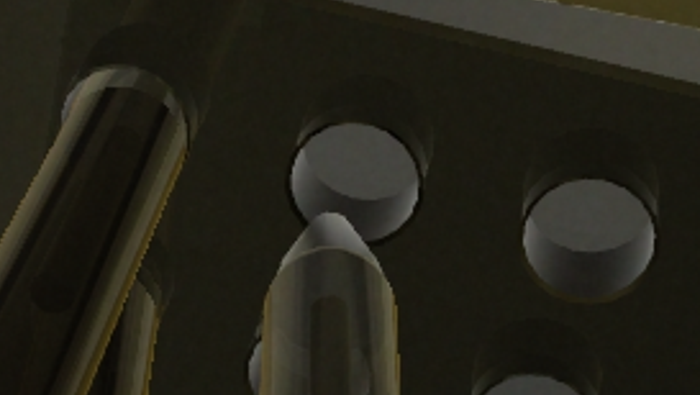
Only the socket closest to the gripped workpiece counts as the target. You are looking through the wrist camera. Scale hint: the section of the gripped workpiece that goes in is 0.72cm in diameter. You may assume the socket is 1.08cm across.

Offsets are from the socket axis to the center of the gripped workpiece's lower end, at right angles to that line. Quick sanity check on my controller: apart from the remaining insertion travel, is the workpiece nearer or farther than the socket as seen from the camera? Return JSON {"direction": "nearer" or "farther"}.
{"direction": "farther"}
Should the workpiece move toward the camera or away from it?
toward
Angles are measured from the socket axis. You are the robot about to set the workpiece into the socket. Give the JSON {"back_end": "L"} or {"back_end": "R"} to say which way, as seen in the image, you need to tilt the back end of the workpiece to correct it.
{"back_end": "L"}
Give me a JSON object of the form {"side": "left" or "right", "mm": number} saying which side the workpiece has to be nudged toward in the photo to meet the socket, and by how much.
{"side": "right", "mm": 1}
